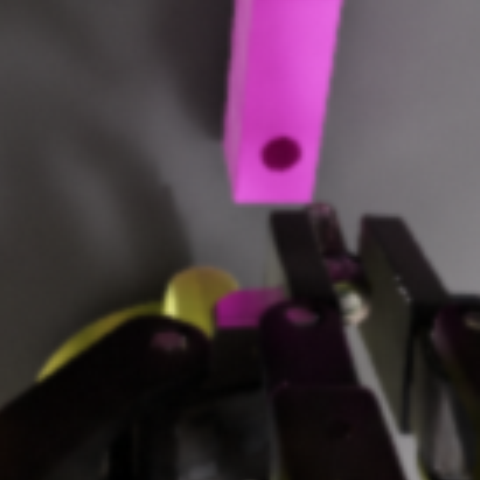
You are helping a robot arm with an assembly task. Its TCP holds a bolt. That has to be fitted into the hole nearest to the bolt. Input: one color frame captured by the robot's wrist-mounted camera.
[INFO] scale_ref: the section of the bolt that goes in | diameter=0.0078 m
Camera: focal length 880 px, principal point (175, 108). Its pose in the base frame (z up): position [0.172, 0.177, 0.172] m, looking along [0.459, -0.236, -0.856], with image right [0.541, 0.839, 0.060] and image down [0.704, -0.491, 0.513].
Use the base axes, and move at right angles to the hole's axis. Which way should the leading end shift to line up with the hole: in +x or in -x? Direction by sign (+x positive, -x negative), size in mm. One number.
-9.6
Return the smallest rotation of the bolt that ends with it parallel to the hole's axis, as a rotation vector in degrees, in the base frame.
[-2, 0, 0]
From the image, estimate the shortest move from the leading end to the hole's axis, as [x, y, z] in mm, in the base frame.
[-9.6, -0.7, 0.0]
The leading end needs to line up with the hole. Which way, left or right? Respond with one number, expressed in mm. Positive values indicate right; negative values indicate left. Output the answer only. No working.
-3.1
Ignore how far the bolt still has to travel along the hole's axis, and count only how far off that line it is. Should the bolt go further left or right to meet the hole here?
left
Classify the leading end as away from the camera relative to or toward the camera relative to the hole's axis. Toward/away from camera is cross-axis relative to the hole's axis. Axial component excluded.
away
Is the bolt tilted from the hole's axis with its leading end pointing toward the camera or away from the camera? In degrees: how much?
1° toward
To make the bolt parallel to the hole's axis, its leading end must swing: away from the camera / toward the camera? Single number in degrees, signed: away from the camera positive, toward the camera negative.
1
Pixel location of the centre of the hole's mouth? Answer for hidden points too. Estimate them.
(281, 154)
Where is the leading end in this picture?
(316, 218)
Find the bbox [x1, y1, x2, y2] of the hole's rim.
[260, 136, 301, 171]
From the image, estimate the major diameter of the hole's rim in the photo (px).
42
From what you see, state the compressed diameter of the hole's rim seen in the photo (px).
34
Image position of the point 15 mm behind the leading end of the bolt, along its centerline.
(330, 269)
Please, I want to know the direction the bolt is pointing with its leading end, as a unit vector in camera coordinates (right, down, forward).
[-0.04, -0.53, 0.85]
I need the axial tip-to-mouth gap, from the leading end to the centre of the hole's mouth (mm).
11.8
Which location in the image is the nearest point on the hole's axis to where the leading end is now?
(290, 187)
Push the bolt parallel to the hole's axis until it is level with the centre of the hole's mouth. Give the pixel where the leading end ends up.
(305, 183)
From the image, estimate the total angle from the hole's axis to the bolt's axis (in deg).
2
